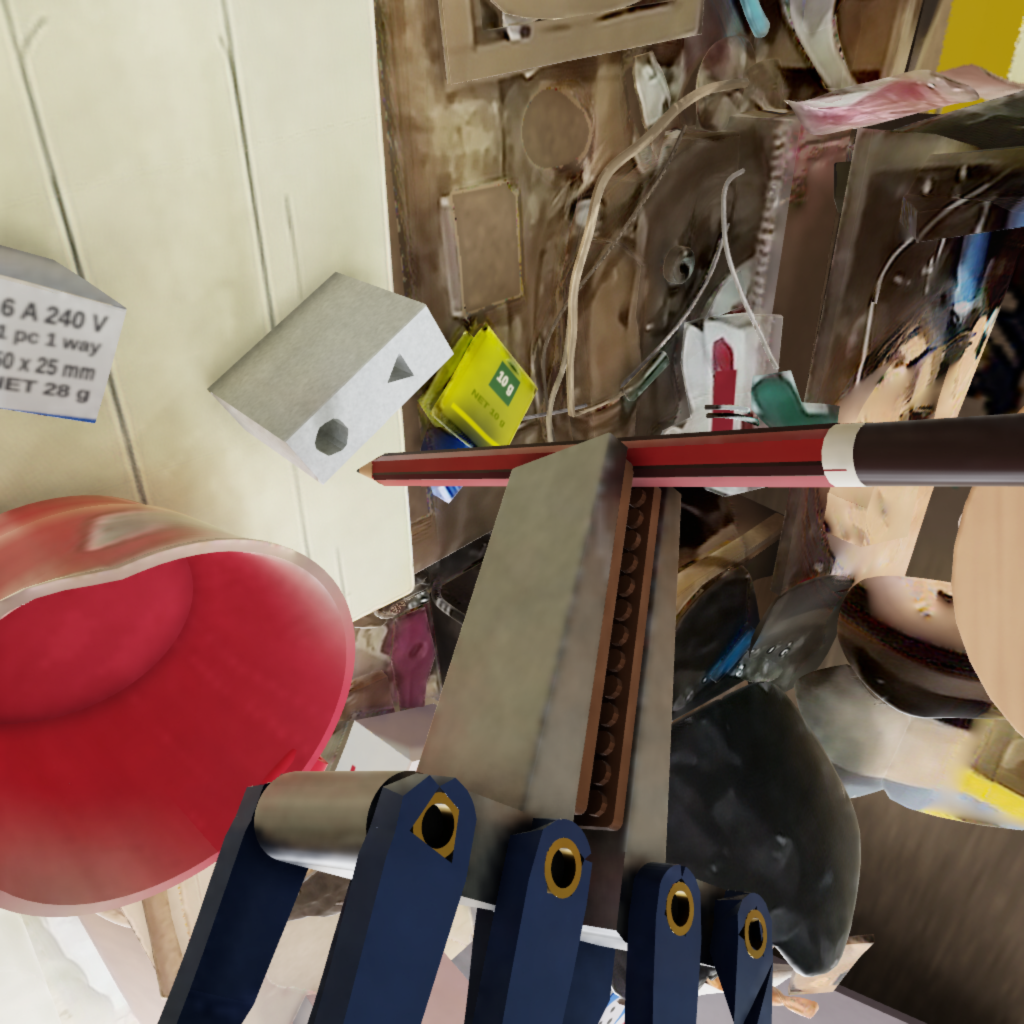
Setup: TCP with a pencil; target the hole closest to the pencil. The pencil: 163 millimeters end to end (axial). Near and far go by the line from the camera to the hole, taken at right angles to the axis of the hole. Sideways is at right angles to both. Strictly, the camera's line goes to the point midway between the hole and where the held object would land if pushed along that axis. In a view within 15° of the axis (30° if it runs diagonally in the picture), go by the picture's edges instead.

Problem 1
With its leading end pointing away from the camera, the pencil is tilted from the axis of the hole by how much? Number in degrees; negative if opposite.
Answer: 18
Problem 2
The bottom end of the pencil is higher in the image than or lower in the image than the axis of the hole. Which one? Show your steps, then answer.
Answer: Leading end at [357, 470], hole at [332, 437]
Gap along the axis ≈ 17.3 mm
Pushed straight in, it lands at [323, 449]
Its miss has a component of 14.3 px down in the image
Scale that way ≈ 3.58 px/mm
Offset = 14.3 / 3.58 = 4.0 mm
So: Lower
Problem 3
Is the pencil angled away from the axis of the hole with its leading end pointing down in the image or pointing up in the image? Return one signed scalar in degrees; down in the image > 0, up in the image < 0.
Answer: 15
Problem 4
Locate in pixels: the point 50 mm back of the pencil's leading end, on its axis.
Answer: [461, 467]
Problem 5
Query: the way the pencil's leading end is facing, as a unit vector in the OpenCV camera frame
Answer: [-0.61, -0.03, 0.80]
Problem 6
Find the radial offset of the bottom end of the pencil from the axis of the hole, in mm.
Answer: 4.0 mm
